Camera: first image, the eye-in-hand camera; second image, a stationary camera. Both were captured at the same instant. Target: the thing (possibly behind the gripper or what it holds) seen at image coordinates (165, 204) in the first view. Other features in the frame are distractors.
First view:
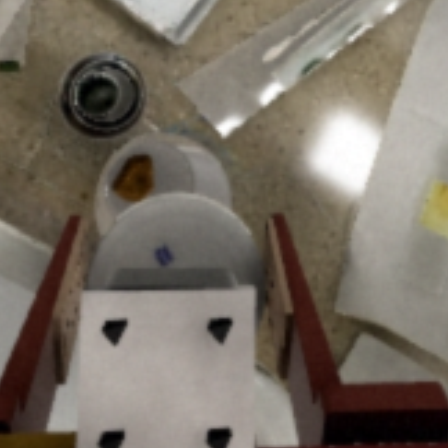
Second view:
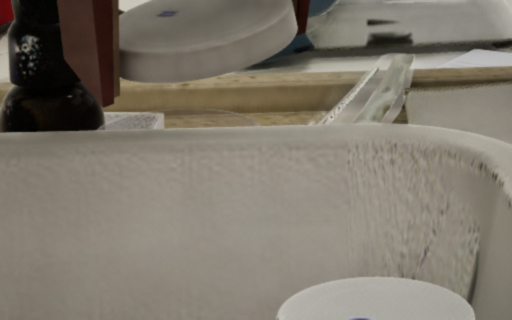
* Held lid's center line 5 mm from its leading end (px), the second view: x=198, y=29
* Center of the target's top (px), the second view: x=177, y=131
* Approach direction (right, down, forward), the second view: [0.03, 0.95, 0.31]
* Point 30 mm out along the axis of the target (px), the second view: x=172, y=32

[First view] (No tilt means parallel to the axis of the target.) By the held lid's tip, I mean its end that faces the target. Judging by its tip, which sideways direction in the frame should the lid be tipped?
Left

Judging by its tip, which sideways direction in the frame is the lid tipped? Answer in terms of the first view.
Right

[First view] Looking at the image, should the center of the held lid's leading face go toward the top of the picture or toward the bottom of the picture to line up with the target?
Up

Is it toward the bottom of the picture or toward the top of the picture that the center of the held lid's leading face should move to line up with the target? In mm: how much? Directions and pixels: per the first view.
Up, 18.6 mm

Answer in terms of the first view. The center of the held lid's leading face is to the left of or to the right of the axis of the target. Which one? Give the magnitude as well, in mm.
Left, 0.2 mm

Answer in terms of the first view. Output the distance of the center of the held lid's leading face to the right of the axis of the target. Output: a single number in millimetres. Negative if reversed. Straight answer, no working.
-0.2
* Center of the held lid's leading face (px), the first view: x=177, y=281
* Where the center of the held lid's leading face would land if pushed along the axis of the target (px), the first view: x=164, y=257
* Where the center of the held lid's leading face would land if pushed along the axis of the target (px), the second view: x=206, y=147
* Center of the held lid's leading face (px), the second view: x=202, y=45

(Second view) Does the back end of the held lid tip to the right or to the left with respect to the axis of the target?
Left

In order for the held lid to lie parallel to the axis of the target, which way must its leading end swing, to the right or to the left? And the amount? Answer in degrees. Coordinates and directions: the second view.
Left, 8.7°
